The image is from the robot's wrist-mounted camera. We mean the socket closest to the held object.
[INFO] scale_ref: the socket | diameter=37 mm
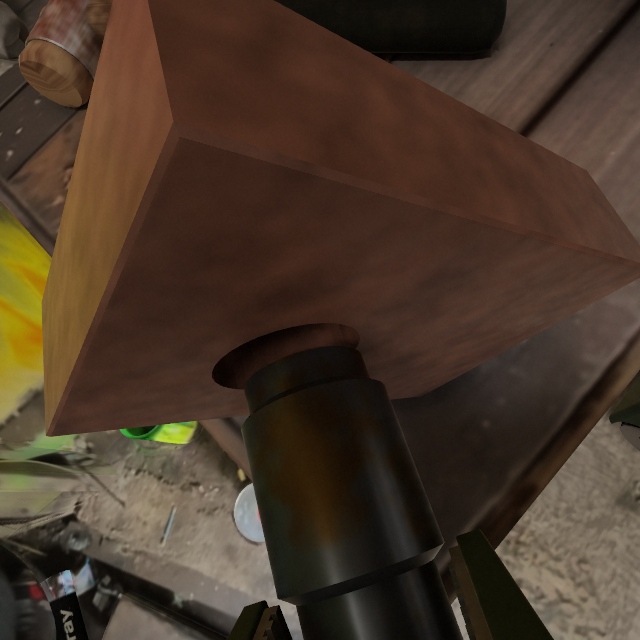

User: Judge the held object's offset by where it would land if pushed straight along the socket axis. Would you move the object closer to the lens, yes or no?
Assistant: No

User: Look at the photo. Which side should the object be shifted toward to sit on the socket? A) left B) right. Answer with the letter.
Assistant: A

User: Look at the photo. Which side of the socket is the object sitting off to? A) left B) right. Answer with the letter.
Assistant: B

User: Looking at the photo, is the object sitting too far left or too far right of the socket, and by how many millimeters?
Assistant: Too far right, 2.7 mm

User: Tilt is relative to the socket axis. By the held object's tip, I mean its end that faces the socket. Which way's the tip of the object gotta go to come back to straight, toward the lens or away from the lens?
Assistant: Toward

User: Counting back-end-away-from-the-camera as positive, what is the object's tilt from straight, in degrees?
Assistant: -2.3 degrees

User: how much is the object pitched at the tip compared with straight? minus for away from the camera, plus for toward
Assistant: -2.3°
